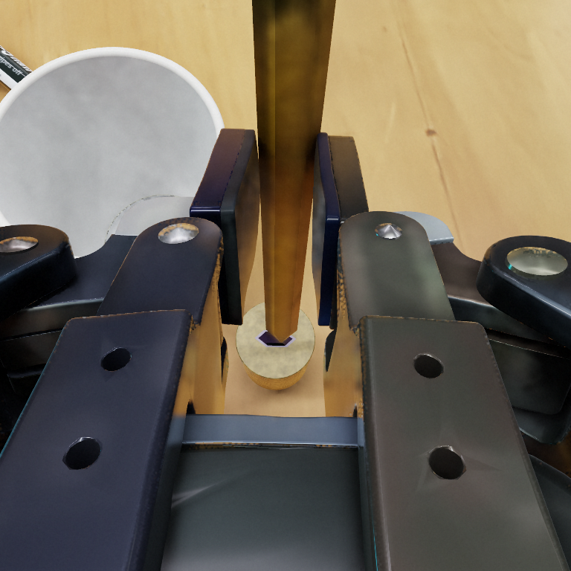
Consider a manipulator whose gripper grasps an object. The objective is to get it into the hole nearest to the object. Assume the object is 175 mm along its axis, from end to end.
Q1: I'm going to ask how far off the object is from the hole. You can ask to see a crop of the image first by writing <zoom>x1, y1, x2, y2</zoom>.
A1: <zoom>230, 280, 330, 380</zoom>
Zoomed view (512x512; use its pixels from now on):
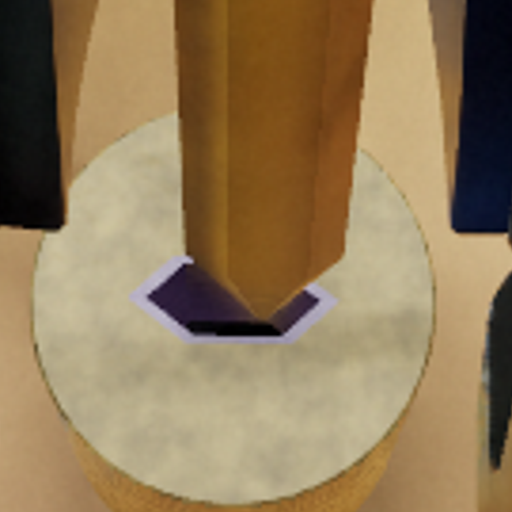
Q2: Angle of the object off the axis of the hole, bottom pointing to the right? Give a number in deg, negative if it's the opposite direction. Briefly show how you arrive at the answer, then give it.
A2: Bottom at [262, 317]
50 mm back along its center line: [270, 78]
If it were straight, that would be at [268, 180]
The difference has a component of 2.0 px to the right
At about 15.4 px/mm, that's 2.0 / 15.4 = 0.1 mm
Its tail end leans asin(0.1 / 50) = 0° that way
=> 0
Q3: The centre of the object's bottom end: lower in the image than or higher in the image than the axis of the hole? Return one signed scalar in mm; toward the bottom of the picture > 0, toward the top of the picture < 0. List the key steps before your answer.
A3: Bottom at [262, 317], hole at [233, 300]
Gap along the axis ≈ 10.1 mm
Pushed straight in, it lands at [261, 338]
Its miss has a component of 38.3 px toward the bottom of the picture
Scale that way ≈ 11.65 px/mm
Offset = 38.3 / 11.65 = 3.3 mm
=> 3.3
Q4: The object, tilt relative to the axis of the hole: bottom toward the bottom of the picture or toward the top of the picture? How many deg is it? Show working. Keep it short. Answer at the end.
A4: Bottom at [262, 317]
50 mm back along its center line: [270, 78]
If it were straight, that would be at [268, 180]
The difference has a component of 103.6 px toward the top of the picture
At about 15.07 px/mm, that's 103.6 / 15.07 = 6.9 mm
Its tail end leans asin(6.9 / 50) = 8° that way, so its bottom points toward the bottom of the picture
=> down, 8°
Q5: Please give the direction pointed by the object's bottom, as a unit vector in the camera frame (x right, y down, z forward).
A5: [-0.02, 0.41, 0.91]
